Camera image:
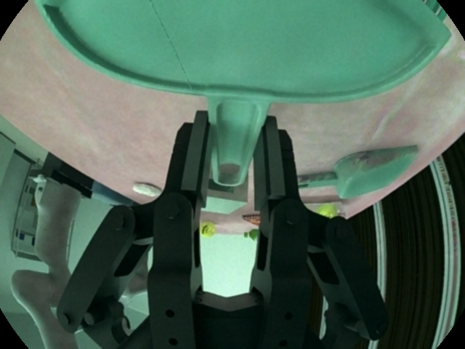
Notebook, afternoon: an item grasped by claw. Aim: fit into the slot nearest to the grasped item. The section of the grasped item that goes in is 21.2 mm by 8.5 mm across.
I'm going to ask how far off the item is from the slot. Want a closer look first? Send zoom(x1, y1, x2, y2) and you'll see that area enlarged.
zoom(190, 110, 320, 240)
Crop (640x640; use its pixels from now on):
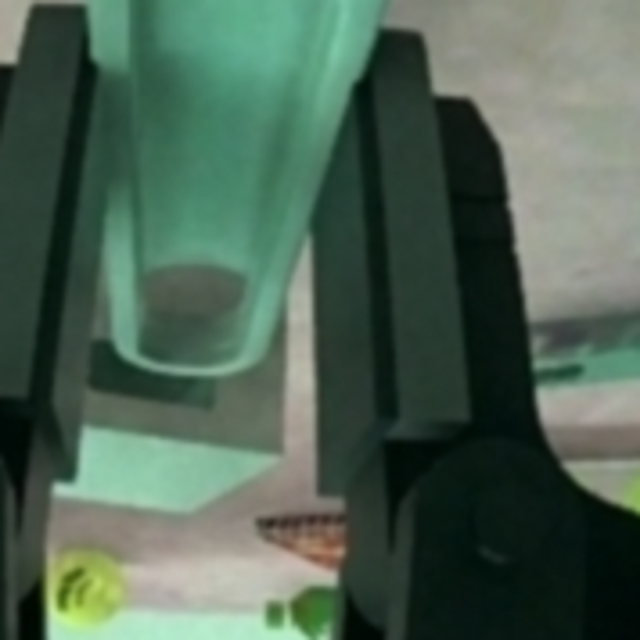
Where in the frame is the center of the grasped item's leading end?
(187, 350)
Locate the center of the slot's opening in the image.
(153, 374)
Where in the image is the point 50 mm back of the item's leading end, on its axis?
(212, 154)
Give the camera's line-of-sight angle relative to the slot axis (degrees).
25°
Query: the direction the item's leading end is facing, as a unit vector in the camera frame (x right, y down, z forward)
[-0.07, 0.42, 0.91]
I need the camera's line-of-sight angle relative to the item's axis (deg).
23°
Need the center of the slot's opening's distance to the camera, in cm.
15.3 cm
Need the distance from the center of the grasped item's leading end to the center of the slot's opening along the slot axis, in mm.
20.3 mm
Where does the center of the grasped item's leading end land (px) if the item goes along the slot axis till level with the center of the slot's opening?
(150, 391)
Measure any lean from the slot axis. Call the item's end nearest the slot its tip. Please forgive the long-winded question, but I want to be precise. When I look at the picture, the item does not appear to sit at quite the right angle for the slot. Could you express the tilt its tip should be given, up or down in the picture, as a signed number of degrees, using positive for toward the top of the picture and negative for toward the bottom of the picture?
+2°
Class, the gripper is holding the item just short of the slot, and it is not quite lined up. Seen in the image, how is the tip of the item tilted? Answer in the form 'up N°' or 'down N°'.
down 2°
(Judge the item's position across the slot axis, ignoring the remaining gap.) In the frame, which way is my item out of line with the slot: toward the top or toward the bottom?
bottom
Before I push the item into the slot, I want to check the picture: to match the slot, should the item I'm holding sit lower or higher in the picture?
higher
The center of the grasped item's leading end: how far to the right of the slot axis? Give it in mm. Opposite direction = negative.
-0.5
